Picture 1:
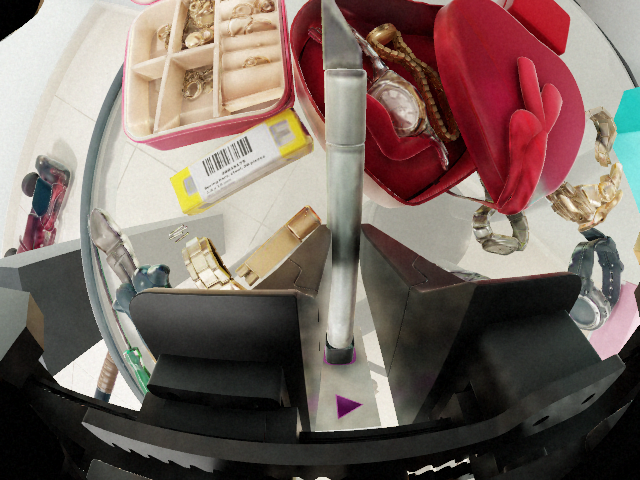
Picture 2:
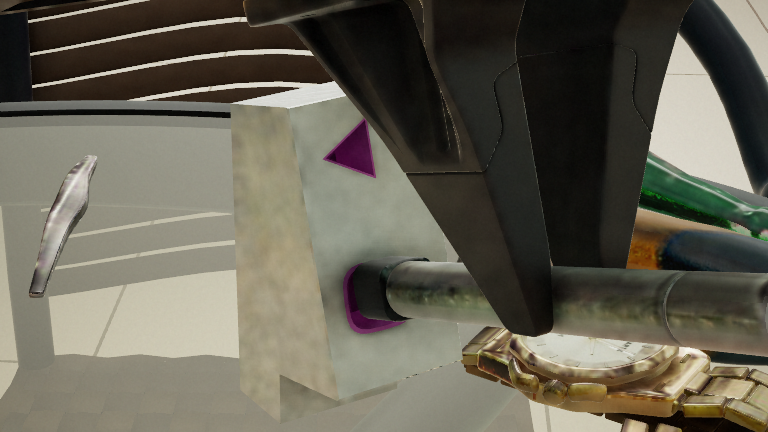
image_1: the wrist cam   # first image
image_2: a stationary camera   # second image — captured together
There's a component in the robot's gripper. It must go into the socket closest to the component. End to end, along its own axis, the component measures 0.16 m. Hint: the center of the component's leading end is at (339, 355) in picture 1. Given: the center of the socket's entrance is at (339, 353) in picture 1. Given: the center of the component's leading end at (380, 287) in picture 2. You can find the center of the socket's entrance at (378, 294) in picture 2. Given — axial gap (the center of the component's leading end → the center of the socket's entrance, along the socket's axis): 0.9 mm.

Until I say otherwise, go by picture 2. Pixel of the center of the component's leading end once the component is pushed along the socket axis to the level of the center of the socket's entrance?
(378, 286)
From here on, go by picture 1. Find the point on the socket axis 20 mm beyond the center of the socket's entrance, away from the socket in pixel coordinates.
(340, 327)
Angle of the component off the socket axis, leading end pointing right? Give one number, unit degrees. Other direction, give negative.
0
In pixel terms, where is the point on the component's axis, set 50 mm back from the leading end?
(342, 286)
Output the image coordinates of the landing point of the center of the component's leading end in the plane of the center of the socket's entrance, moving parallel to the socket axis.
(339, 356)
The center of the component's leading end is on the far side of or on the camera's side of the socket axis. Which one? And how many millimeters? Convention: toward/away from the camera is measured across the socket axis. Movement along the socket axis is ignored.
camera's side, 2.0 mm
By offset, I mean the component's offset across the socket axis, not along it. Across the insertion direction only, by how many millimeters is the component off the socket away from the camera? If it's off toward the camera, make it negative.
-2.0 mm
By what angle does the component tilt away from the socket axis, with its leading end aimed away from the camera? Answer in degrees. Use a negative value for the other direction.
6
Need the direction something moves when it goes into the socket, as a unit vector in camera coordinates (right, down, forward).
[0.01, 0.90, 0.43]
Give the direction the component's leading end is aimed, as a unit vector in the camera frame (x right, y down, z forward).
[0.02, 0.85, 0.53]
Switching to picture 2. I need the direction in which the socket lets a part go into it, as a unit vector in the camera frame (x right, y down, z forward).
[-0.48, -0.10, 0.87]
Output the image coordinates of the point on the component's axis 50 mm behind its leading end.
(496, 295)
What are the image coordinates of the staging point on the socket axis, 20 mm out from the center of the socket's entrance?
(421, 308)
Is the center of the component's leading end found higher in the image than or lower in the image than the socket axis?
higher
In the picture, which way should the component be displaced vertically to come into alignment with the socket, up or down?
Down
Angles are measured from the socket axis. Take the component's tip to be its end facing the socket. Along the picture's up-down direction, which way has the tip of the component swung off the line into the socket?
Downward
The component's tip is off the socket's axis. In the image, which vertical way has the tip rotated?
Down
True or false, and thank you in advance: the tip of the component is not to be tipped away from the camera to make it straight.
True
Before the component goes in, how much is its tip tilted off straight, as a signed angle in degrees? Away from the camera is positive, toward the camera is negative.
+2°
